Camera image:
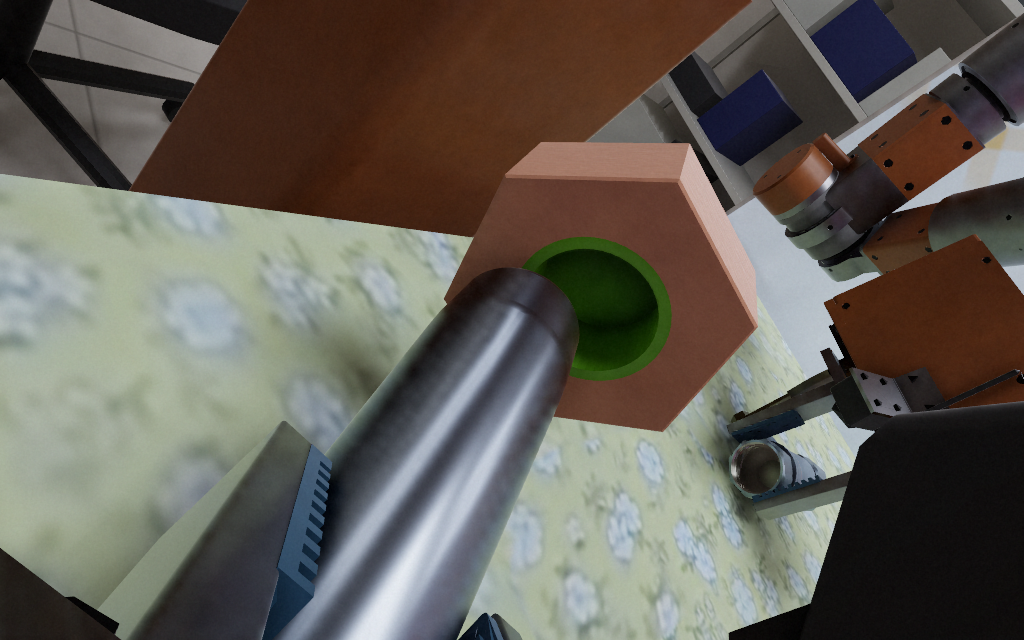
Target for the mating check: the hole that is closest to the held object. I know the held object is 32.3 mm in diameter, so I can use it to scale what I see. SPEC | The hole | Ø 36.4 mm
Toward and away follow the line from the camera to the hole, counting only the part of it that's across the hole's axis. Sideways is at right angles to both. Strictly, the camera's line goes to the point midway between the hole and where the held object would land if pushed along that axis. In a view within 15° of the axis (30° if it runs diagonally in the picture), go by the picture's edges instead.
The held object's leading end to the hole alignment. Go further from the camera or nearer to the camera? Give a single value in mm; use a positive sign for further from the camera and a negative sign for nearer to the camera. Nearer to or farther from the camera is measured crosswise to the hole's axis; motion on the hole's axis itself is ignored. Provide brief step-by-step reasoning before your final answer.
Leading end at [520, 319], hole at [588, 312]
Gap along the axis ≈ 20.6 mm
Pushed straight in, it lands at [543, 282]
Its miss has a component of 5.6 px nearer to the camera
Scale that way ≈ 3.28 px/mm
Offset = 5.6 / 3.28 = 1.7 mm
Answer: 1.7
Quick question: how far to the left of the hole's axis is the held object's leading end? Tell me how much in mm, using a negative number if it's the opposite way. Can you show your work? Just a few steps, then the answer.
Leading end at [520, 319], hole at [588, 312]
Gap along the axis ≈ 20.6 mm
Pushed straight in, it lands at [543, 282]
Its miss has a component of 54.3 px to the left
Scale that way ≈ 3.77 px/mm
Offset = 54.3 / 3.77 = 14.4 mm
Answer: 14.4
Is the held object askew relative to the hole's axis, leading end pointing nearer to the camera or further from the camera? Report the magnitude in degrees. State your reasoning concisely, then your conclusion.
If it were straight, the held object would be seen about 33° from end-on
It's seen about 39° from end-on
Its rear end leans 39 - 33 = 6° further from the camera, so its leading end points nearer to the camera
Answer: nearer, 6 degrees
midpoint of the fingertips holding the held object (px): [351, 594]
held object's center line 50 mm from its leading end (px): [428, 471]
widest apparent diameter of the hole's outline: 138 px
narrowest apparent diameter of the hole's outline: 119 px
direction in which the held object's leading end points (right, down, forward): [0.34, -0.54, 0.77]
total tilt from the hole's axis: 6 degrees
